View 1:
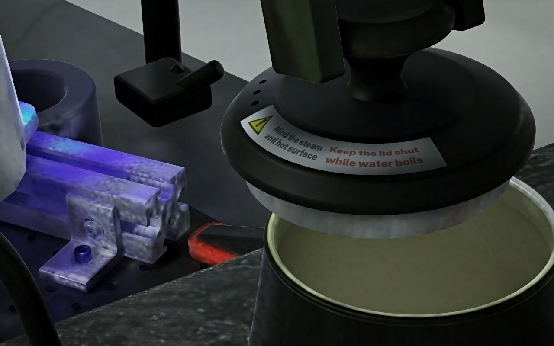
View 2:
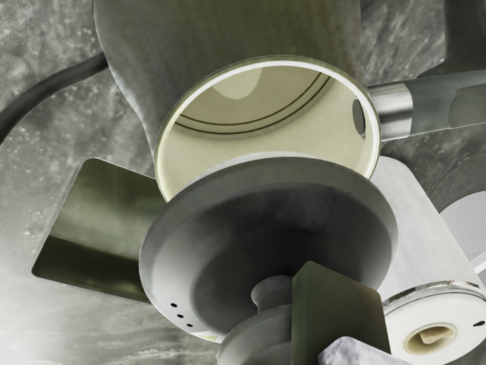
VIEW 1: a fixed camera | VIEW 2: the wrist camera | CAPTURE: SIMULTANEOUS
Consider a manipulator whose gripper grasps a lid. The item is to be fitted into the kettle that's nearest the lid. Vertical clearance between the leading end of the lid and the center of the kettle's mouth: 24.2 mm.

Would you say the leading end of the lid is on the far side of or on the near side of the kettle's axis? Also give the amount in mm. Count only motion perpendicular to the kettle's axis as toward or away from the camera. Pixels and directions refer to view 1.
near side, 7.0 mm
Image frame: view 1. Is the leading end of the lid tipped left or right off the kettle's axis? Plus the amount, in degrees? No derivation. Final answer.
0°
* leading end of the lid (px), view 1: [377, 165]
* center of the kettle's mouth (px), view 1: [412, 228]
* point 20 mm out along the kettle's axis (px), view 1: [413, 165]
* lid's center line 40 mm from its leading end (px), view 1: [376, 25]
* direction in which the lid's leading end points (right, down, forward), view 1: [0.04, 0.86, 0.52]
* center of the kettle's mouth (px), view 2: [270, 165]
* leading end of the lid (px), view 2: [264, 236]
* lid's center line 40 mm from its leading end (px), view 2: [288, 345]
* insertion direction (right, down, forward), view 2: [-0.13, -0.63, 0.76]
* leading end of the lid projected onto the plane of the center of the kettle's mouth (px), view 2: [253, 188]
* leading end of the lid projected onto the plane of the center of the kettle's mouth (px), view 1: [377, 243]
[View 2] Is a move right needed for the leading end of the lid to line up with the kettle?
yes
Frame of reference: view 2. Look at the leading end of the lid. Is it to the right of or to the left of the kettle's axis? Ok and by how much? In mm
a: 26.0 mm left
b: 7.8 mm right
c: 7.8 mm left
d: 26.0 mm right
c
